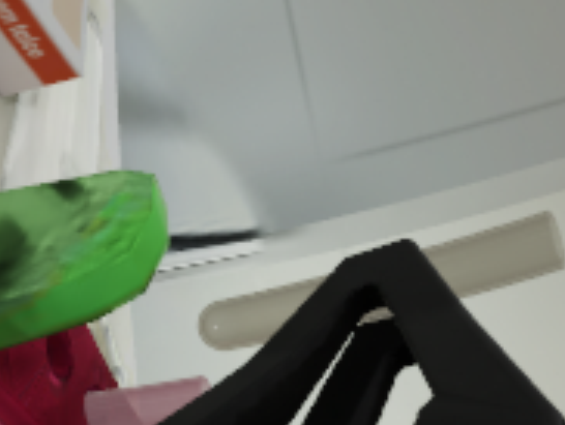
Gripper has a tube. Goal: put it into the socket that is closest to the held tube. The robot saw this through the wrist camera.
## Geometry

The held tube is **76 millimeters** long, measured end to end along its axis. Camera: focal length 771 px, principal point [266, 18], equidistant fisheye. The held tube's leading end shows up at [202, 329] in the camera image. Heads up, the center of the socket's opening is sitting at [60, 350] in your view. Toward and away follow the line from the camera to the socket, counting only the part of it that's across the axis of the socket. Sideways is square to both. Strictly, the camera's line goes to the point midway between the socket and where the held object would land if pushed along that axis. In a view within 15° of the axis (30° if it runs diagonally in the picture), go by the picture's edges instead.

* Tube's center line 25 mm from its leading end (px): [305, 308]
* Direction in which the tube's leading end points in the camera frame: [-0.85, 0.36, 0.39]
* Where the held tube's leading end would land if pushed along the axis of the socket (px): [69, 350]
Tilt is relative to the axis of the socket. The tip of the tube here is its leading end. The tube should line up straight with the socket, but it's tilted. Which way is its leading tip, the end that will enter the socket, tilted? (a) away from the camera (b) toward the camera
a
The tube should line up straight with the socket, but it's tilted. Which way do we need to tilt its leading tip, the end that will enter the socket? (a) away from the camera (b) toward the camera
b
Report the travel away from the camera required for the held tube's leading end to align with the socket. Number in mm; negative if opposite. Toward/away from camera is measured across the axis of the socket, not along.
-5
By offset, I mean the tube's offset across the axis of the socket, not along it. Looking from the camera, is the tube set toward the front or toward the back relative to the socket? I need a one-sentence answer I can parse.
It is set toward the back.
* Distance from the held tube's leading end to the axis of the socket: 5 mm
